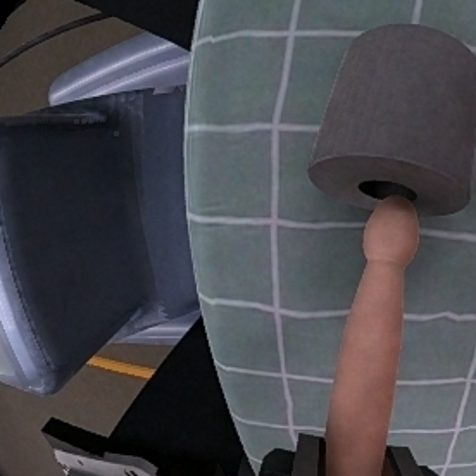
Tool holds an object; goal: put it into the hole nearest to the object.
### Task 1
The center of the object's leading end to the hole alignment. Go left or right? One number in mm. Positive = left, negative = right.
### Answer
3.4
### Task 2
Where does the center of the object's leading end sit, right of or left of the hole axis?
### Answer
right
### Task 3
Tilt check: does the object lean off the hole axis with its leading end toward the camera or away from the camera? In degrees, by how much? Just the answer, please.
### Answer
8° away
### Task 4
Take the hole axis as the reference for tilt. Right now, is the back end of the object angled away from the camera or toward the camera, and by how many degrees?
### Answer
Toward the camera, 8 degrees
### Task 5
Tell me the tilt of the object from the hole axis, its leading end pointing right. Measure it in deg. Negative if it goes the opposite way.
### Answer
1
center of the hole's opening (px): [387, 192]
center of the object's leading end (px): [399, 198]
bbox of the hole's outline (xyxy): [357, 180, 417, 202]
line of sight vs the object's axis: 64°
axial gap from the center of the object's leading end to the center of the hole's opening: 1.2 mm
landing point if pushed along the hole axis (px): [399, 194]
